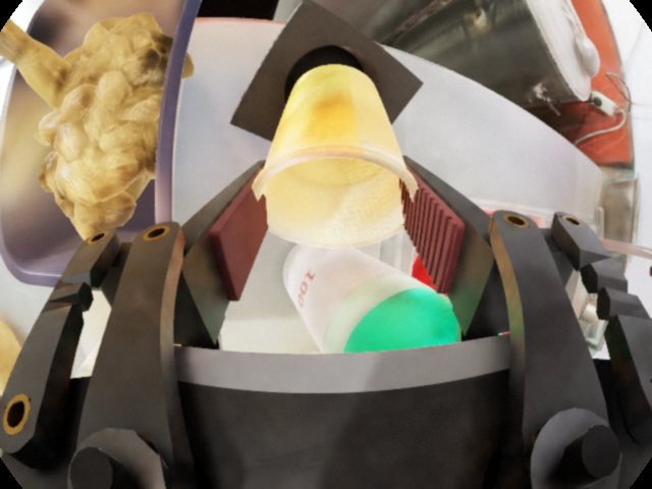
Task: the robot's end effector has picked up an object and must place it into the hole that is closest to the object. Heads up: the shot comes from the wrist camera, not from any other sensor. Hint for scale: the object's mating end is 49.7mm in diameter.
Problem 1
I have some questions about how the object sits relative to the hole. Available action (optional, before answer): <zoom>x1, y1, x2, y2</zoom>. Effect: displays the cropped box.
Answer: <zoom>210, 0, 490, 280</zoom>
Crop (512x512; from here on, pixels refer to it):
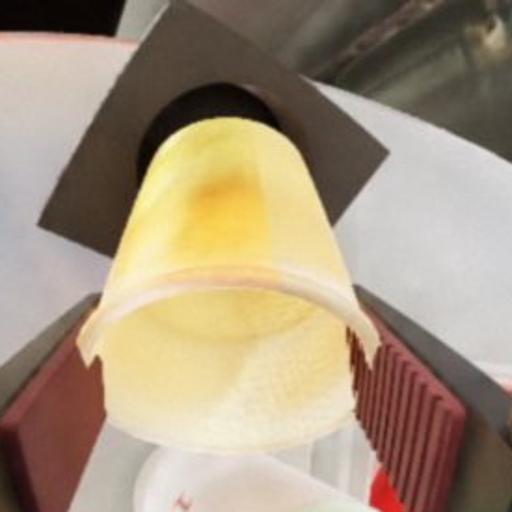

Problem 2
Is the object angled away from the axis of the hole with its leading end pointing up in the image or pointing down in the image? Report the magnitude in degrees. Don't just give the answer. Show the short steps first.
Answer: Leading end at [227, 183]
50 mm back along its center line: [228, 308]
If it were straight, that would be at [287, 237]
The difference has a component of 76.4 px down in the image
At about 4.3 px/mm, that's 76.4 / 4.3 = 17.8 mm
Its rear end leans asin(17.8 / 50) = 21° that way, so its leading end points up in the image
Final answer: 21° up

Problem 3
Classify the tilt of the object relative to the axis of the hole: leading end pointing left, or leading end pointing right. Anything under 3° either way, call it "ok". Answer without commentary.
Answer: Right

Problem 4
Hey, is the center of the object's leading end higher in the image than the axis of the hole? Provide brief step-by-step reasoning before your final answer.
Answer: Leading end at [227, 183], hole at [227, 168]
Gap along the axis ≈ 11.0 mm
Pushed straight in, it lands at [219, 176]
Its miss has a component of 7.6 px down in the image
Scale that way ≈ 3.04 px/mm
Offset = 7.6 / 3.04 = 2.5 mm
Final answer: No

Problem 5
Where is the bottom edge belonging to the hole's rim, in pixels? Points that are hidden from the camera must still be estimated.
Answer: [226, 250]

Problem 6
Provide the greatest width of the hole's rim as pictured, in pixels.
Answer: 176

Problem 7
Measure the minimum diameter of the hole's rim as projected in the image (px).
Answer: 166

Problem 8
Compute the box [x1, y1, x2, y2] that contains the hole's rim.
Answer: [136, 82, 311, 249]

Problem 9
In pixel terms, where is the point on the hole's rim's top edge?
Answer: [228, 82]

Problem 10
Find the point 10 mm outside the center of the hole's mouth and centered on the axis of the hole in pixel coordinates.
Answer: [235, 174]

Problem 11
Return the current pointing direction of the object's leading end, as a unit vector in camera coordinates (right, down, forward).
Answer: [0.02, -0.90, 0.44]

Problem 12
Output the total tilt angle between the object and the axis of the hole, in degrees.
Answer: 24
